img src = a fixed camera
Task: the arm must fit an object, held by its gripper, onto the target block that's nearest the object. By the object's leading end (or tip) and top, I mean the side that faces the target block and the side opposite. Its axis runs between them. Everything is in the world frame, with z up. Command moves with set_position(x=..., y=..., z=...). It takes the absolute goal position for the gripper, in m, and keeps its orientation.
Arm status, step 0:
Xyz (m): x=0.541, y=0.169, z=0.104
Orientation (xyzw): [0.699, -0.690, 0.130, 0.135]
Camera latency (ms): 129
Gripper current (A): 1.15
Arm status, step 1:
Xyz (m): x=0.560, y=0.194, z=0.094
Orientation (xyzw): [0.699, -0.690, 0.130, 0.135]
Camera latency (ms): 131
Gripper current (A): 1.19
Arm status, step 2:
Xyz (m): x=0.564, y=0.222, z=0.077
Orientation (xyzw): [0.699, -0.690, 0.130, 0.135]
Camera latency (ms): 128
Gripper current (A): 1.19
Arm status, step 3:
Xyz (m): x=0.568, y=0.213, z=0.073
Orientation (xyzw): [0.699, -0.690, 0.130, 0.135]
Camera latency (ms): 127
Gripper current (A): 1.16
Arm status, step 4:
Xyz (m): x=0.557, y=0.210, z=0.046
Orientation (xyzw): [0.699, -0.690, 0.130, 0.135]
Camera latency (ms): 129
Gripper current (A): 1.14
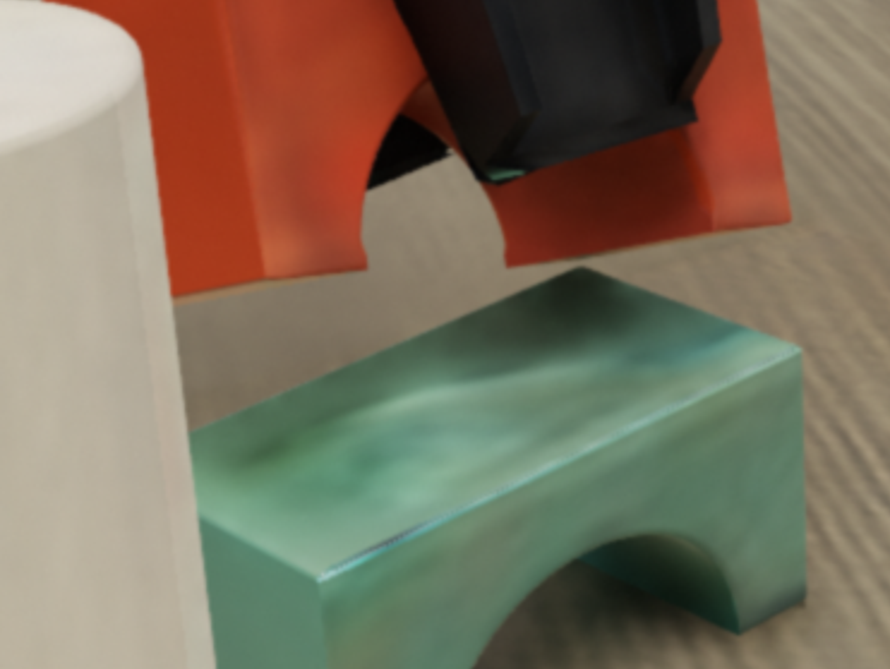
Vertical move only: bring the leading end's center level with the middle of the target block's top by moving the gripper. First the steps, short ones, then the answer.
Now at x=0.557, y=0.210, z=0.046
Move by x=0.000, y=0.000, z=-0.012
x: 0.557 + 0.000 = 0.557
y: 0.210 + 0.000 = 0.210
z: 0.046 - 0.012 = 0.034
Final answer: set_position(x=0.557, y=0.210, z=0.034)

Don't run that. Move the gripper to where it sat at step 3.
set_position(x=0.568, y=0.213, z=0.073)

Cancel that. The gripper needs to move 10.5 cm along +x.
set_position(x=0.662, y=0.210, z=0.046)
